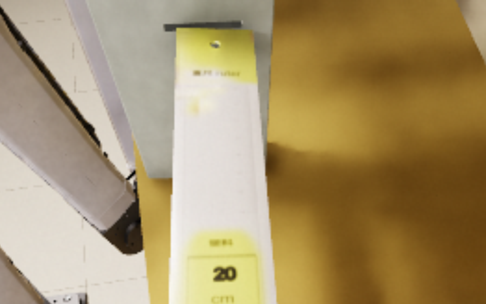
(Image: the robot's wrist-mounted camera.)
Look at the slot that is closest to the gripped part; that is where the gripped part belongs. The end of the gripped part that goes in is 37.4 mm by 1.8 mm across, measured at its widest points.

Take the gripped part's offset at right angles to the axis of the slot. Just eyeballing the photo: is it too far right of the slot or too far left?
It's too far right.
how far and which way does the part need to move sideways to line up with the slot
5.9 mm left
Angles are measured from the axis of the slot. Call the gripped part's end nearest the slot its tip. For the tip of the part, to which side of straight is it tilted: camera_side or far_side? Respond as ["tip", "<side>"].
["tip", "far_side"]
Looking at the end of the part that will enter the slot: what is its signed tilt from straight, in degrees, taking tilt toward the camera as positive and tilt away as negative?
-4°
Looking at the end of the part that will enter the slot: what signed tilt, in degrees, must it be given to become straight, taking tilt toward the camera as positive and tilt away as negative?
4°
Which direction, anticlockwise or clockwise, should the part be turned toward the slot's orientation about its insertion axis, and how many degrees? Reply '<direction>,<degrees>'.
anticlockwise,3
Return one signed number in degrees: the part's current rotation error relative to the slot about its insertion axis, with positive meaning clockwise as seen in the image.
3
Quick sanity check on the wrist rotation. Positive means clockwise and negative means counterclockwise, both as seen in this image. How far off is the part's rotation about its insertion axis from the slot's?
3°
